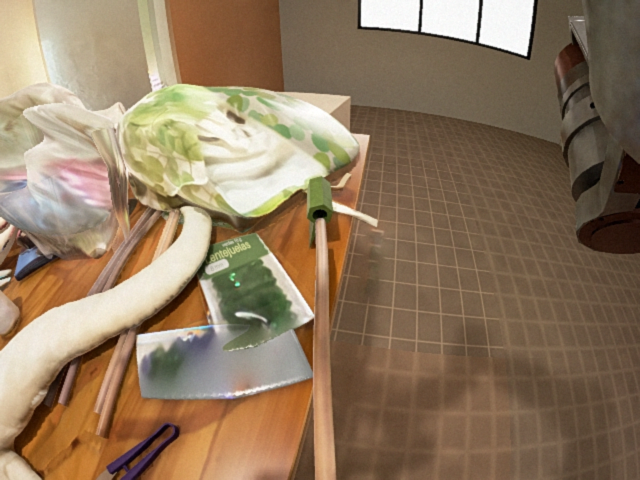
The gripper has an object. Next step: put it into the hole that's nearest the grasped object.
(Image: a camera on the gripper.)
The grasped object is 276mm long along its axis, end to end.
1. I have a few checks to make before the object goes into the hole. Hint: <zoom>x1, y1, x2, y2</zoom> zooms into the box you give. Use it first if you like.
<zoom>260, 160, 360, 260</zoom>
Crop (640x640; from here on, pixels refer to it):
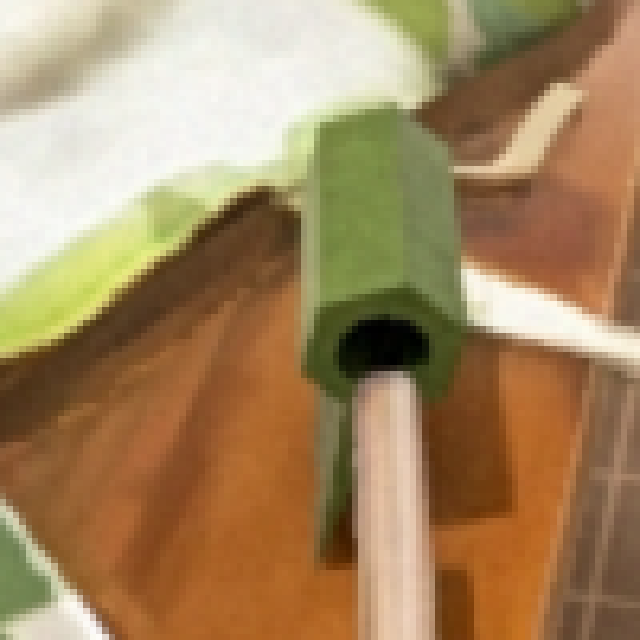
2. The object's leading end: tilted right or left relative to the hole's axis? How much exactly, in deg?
0.4° right
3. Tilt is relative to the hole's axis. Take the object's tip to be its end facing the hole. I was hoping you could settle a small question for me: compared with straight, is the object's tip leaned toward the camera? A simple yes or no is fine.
No
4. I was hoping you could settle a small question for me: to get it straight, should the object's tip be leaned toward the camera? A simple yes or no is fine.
Yes
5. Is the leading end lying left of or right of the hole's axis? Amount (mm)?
0.1 mm right
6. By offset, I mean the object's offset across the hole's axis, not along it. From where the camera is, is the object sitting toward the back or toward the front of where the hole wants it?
front
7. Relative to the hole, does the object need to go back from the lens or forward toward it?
Back from the lens, 2.9 mm.
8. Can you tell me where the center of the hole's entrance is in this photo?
(383, 353)
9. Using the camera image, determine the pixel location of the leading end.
(386, 396)
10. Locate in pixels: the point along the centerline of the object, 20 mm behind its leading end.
(389, 478)
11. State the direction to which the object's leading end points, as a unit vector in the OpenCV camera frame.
[-0.02, -0.59, 0.81]
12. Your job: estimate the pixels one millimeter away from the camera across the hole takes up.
5.4
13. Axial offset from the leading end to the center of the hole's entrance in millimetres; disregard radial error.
13.5 mm
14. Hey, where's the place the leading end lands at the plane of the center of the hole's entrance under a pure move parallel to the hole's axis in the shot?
(384, 338)
